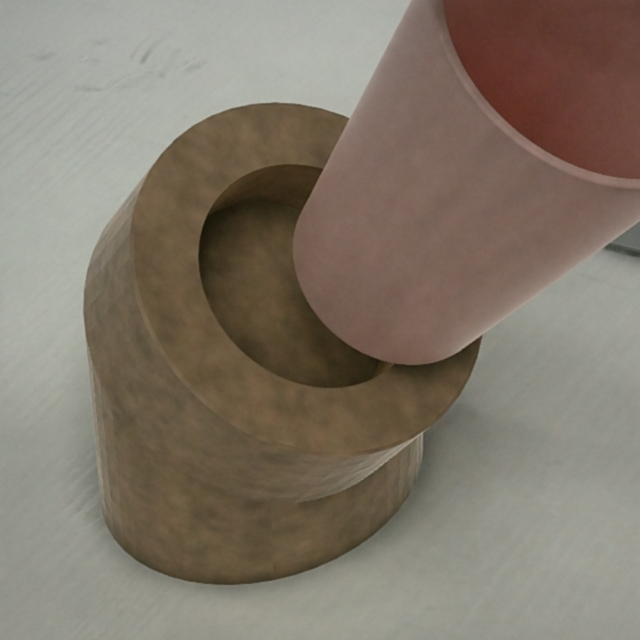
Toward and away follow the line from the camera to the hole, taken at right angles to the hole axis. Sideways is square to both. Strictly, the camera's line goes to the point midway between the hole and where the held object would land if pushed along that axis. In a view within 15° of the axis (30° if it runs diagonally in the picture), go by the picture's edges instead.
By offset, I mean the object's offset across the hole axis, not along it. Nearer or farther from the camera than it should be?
farther
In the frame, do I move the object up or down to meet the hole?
up
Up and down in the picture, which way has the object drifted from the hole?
Down
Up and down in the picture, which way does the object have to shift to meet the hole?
Up
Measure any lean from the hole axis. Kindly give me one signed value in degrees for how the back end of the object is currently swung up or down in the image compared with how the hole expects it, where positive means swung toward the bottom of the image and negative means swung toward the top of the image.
-3.5°
